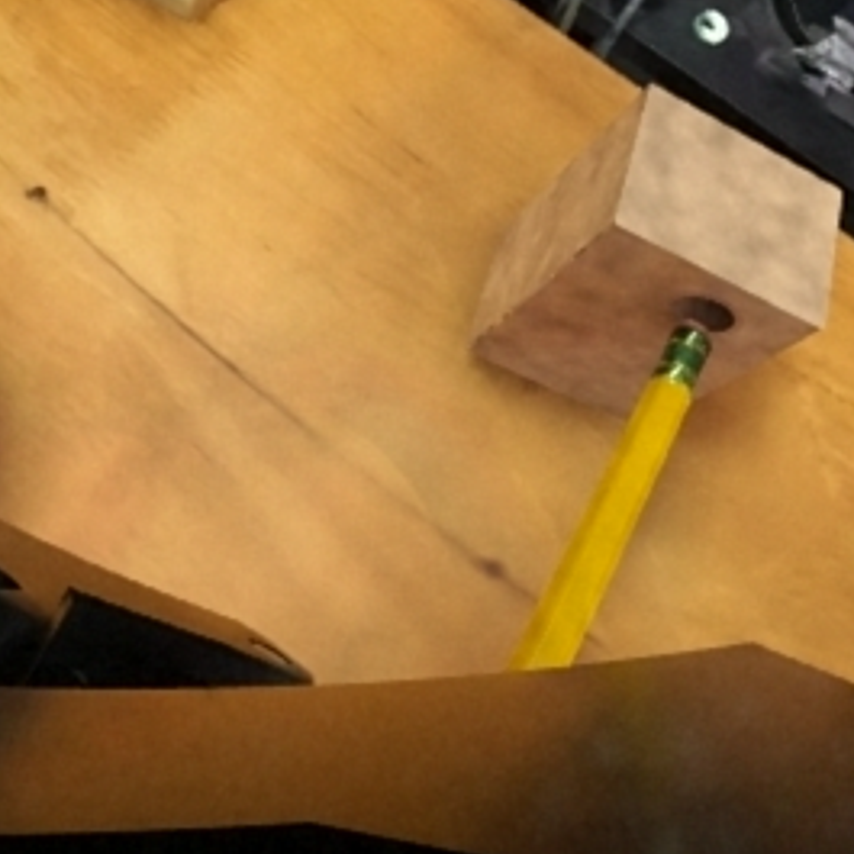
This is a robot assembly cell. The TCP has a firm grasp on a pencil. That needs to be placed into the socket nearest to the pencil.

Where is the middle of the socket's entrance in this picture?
[702, 314]
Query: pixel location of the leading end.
[697, 328]
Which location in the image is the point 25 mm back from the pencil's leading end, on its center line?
[657, 414]
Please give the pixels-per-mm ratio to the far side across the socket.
2.5
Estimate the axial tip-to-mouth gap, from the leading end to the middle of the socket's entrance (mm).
1.1
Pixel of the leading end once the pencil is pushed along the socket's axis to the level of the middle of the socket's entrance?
[698, 324]
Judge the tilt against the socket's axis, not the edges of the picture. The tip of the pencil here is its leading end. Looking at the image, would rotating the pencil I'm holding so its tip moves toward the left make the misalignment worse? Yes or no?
No
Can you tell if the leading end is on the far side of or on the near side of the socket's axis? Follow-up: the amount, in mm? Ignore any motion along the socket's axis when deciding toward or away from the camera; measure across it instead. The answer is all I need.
4.0 mm to the far side
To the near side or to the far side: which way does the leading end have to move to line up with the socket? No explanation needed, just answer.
Near side
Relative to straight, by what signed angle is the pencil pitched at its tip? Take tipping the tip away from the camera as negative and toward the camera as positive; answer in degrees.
-15°
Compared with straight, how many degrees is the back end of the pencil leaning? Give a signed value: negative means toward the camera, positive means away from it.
-15°
